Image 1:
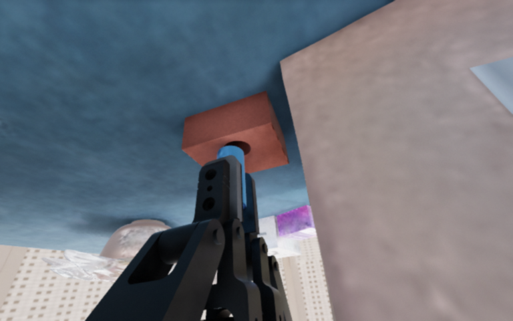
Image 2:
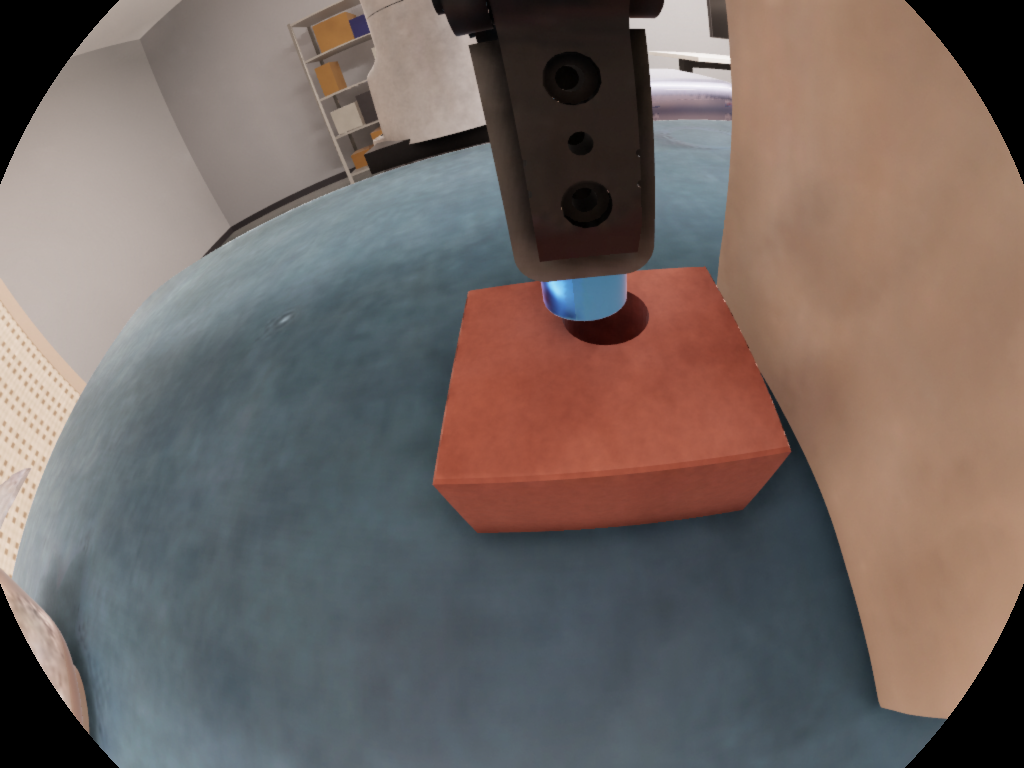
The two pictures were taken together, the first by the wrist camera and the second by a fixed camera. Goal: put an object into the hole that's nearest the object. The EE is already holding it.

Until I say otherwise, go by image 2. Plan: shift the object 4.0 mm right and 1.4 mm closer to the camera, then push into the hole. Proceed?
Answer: Not yet. Tilt the object's tail end 5.2 degrees closer to the camera, pivoting on its leading end. Then make that move, and guide it straight in.
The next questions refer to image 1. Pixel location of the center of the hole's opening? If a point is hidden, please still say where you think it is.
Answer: (237, 149)
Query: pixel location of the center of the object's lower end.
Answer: (230, 153)
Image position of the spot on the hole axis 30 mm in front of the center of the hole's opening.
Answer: (238, 191)
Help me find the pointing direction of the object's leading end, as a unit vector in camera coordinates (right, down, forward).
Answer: [-0.07, -0.80, 0.60]
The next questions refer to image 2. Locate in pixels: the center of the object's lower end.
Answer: (585, 297)
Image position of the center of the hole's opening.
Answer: (605, 313)
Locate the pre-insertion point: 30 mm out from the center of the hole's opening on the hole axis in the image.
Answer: (596, 178)
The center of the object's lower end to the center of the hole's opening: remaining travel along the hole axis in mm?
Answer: 3.6 mm
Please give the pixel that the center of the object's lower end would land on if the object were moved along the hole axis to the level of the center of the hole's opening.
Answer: (586, 310)
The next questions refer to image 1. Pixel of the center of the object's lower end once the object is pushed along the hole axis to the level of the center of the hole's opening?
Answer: (230, 149)
